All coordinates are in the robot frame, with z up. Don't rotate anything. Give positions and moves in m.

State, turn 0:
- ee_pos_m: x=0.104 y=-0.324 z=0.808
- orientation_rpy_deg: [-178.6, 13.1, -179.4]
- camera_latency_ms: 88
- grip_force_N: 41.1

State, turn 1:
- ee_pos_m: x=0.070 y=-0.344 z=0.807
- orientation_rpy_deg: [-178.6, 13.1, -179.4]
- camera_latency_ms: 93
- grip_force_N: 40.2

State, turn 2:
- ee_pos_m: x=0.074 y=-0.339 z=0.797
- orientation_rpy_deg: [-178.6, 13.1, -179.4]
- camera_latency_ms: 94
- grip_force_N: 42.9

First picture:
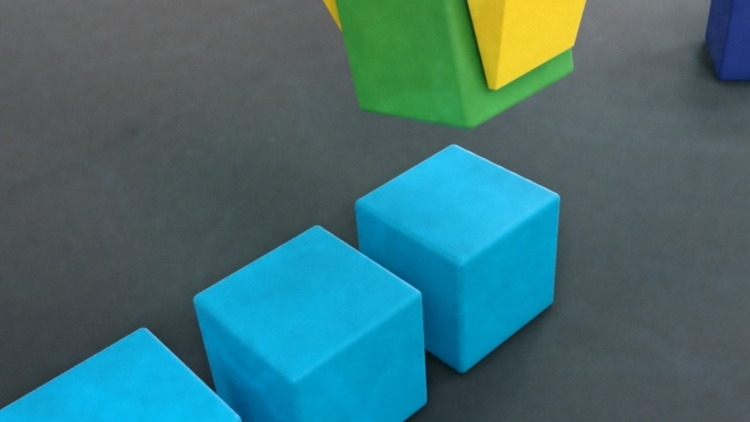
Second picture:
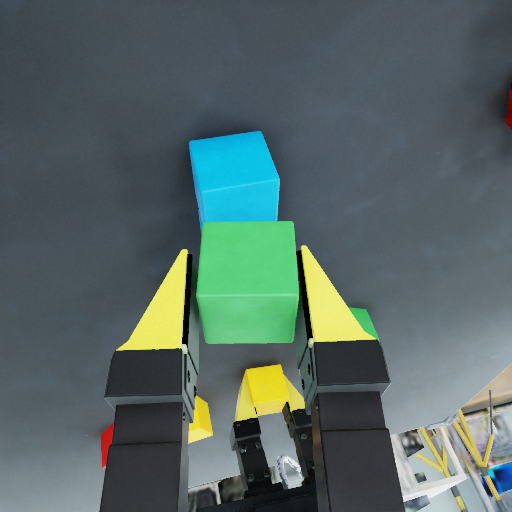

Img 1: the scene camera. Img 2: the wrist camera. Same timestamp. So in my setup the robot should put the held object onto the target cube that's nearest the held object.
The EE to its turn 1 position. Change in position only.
x=-0.004 y=-0.005 z=0.010
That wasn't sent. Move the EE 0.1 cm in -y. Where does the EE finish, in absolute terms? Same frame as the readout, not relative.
x=0.074 y=-0.340 z=0.797
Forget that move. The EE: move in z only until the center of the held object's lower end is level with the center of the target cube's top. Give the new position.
x=0.074 y=-0.339 z=0.776
